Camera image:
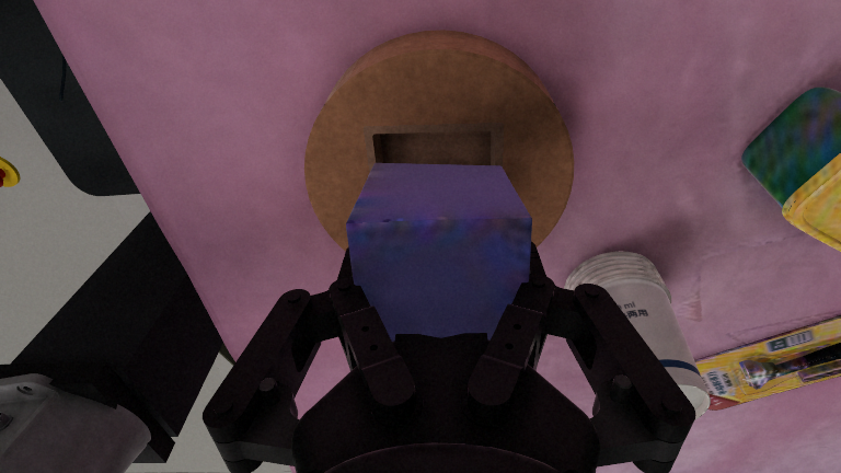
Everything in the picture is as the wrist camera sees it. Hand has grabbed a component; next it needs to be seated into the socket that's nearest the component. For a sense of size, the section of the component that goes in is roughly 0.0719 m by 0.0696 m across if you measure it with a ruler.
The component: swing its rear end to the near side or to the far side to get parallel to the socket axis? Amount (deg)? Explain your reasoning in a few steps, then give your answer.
If it were straight, the component would be seen about 37° from end-on
It's seen about 22° from end-on
Its rear end leans 37 - 22 = 15° to the near side, so its leading end points to the far side
So: 15 degrees to the far side
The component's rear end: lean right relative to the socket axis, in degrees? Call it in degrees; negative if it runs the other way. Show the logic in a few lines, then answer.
Leading end at (438, 227)
50 mm back along its center line: (438, 270)
If it were straight, that would be at (437, 292)
The difference has a component of 0.2 px right
At about 2.21 px/mm, that's 0.2 / 2.21 = 0.1 mm
Its rear end leans asin(0.1 / 50) = 0° that way
So: 0
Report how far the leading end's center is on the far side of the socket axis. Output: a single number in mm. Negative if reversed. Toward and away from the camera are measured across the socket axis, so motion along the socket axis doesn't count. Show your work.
Leading end at (438, 227), socket at (437, 189)
Gap along the axis ≈ 33.8 mm
Pushed straight in, it lands at (438, 194)
Its miss has a component of 5.5 px to the far side
Scale that way ≈ 1.4 px/mm
Offset = 5.5 / 1.4 = 3.9 mm
So: 3.9
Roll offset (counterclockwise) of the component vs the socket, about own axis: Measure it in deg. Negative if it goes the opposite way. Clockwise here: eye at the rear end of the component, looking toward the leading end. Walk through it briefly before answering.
Across its leading end, its midline runs from (375, 226) to (501, 229)
Matched to the socket, that would run from (376, 229) to (501, 226)
So it's rolled about 3° clockwise
So: -3
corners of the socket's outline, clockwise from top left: (372, 134), (500, 130), (492, 236), (384, 237)
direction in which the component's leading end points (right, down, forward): [0.04, -0.40, 0.92]
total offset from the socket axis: 4.0 mm
